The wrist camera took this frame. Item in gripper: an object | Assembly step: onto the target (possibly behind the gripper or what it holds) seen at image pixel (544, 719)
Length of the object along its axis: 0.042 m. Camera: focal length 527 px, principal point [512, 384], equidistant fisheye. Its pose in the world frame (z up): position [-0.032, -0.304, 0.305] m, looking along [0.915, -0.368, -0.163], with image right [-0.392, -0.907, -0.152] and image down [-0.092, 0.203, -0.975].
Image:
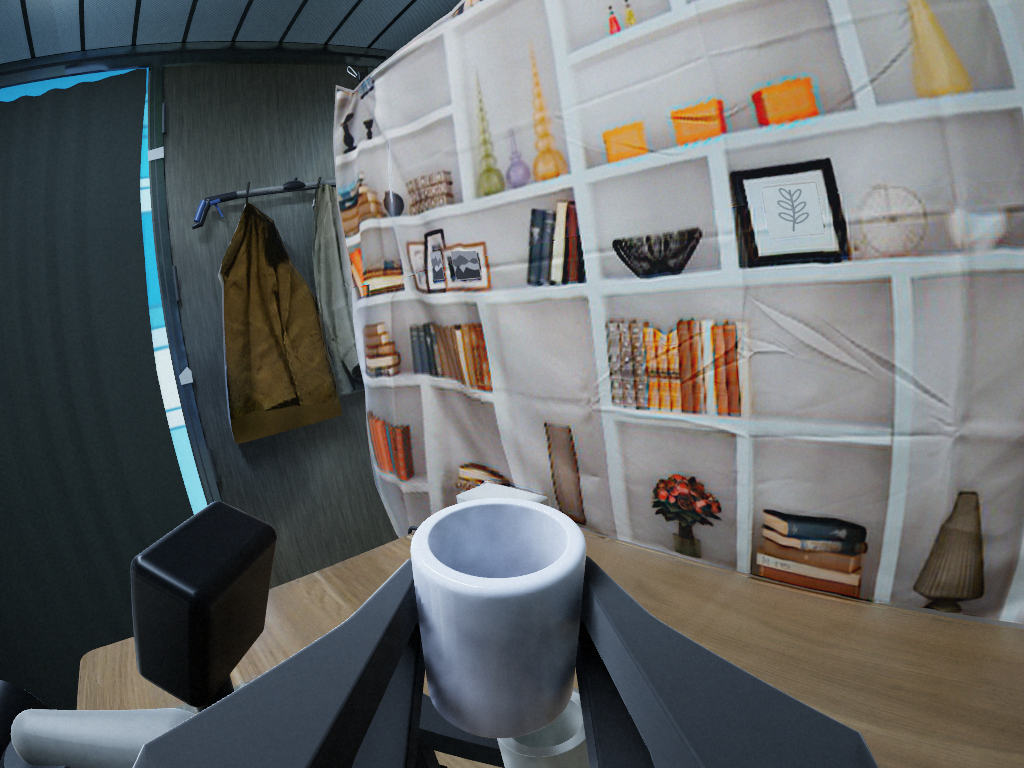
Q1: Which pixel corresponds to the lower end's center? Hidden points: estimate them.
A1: [500, 684]
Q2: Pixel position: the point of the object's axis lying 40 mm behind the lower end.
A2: [498, 546]
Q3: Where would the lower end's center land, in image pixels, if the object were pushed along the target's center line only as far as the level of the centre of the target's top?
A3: [513, 736]
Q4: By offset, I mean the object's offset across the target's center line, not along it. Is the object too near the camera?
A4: Yes
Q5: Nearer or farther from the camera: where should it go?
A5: farther
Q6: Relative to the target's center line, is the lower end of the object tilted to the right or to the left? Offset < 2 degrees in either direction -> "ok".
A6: left
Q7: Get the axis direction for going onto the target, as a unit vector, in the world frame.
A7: [0.00, 0.00, -1.00]
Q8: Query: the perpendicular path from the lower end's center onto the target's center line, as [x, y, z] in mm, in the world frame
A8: [1.3, -9.4, 0.0]
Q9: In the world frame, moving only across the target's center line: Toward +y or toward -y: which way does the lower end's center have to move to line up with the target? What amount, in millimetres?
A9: -y, 9.4 mm
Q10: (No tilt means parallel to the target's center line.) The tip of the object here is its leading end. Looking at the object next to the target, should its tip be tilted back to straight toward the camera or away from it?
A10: Its tip should be tilted back toward the camera.
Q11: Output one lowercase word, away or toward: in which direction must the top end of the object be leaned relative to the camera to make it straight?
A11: away
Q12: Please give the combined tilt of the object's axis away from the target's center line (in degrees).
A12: 11 degrees
